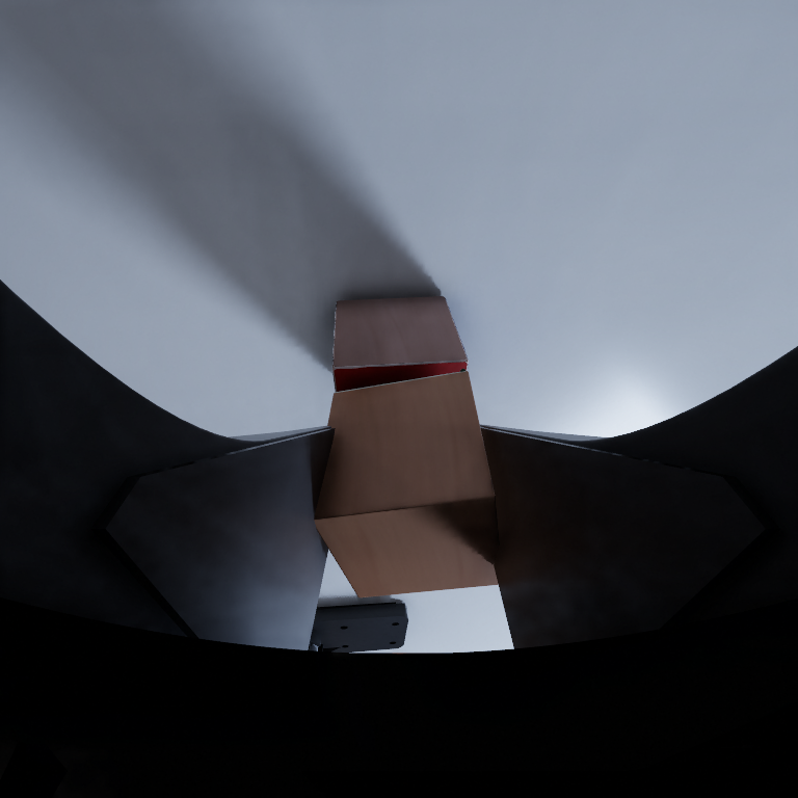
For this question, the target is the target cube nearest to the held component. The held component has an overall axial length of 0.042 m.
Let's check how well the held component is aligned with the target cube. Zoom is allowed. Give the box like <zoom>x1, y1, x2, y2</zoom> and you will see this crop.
<zoom>250, 240, 590, 580</zoom>
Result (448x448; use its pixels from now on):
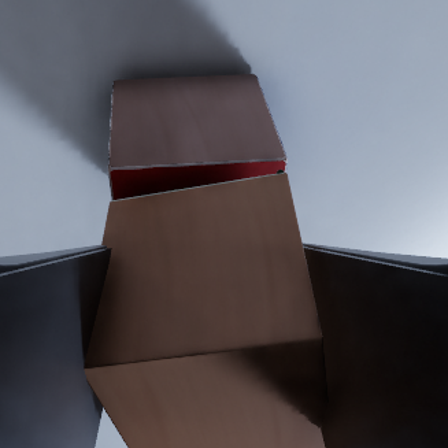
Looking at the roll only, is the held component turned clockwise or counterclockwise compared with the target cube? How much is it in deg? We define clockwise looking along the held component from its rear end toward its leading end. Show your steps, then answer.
Across its leading end, its midline runs from (133, 258) to (294, 234)
Matched to the target cube, that would run from (130, 246) to (294, 246)
So it's rolled about 12° counterclockwise
Final answer: Counterclockwise, 12°
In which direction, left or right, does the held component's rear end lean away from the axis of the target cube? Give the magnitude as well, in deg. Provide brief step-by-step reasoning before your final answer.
Leading end at (212, 246)
30 mm back along its center line: (216, 355)
If it were straight, that would be at (229, 355)
The difference has a component of 13.4 px left
At about 5.17 px/mm, that's 13.4 / 5.17 = 2.6 mm
Its rear end leans asin(2.6 / 30) = 5° that way, so its leading end points right
Final answer: Left, 5°
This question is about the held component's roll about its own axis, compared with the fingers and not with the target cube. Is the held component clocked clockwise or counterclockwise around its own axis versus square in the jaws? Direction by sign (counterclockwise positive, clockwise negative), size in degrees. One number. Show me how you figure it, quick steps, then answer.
Across its leading end, its midline runs from (133, 258) to (294, 234)
Square in the fingers, that would run from (130, 246) to (294, 246)
So it's rolled about 12° counterclockwise
Final answer: +12
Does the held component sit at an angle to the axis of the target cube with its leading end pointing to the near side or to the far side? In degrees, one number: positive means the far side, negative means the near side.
+1
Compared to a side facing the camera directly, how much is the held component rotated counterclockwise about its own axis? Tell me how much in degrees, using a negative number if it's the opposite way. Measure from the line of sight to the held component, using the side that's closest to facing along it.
+9
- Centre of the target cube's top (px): (198, 230)
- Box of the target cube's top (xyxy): [106, 157, 289, 290]
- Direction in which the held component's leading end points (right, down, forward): [0.00, -0.65, 0.76]
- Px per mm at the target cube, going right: 4.1
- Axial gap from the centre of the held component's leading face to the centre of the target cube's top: 6.3 mm
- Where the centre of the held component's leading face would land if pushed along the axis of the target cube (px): (209, 228)
